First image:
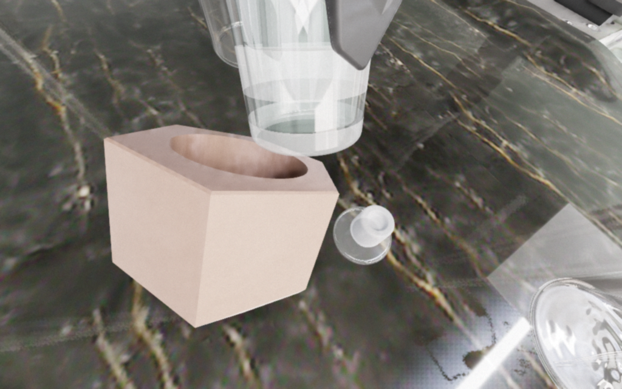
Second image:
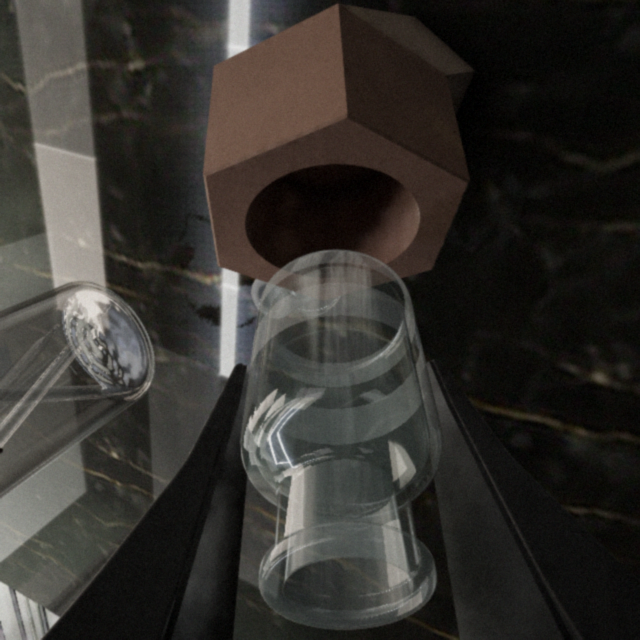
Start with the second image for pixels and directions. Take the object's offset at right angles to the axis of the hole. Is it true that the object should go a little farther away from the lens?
No
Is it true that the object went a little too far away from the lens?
Yes
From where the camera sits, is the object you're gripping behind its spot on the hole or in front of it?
Behind
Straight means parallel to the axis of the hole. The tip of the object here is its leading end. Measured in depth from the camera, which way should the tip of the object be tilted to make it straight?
Toward the camera
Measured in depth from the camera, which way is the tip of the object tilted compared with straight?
Away from the camera
